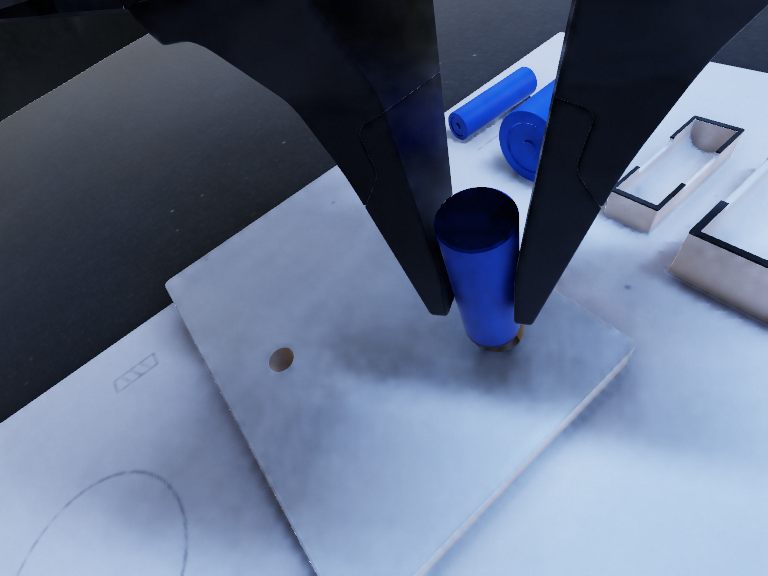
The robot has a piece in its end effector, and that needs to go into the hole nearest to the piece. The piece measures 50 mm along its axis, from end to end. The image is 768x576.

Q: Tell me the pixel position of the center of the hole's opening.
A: (495, 327)
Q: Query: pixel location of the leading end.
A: (491, 323)
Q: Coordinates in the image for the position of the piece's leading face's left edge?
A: (463, 323)
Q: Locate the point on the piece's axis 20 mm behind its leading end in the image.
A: (486, 291)
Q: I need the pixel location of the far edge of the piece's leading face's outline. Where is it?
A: (490, 298)
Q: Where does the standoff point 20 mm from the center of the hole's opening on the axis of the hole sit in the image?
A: (494, 291)
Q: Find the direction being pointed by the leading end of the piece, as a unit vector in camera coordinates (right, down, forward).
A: [0.28, 0.48, 0.83]
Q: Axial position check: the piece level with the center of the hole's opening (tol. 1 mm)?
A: no
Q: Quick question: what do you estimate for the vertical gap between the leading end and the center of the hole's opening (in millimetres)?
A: 9 mm
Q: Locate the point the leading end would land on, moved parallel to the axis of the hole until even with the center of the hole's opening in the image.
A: (491, 337)
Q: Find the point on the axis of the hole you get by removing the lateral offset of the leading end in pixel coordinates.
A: (495, 313)
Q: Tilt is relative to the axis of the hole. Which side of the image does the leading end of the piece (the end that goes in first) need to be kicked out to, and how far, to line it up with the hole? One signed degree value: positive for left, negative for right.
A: 2°
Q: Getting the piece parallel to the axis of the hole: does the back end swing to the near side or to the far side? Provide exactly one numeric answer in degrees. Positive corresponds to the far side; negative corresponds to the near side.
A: 7
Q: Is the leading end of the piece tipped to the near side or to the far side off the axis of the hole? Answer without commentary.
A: far side
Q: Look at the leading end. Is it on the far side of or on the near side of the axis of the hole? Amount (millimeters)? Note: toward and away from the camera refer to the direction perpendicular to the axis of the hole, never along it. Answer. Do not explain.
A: near side, 3 mm
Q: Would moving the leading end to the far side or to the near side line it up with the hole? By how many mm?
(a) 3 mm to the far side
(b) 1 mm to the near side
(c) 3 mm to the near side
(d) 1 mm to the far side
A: a
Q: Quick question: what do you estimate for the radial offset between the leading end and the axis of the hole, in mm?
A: 4 mm
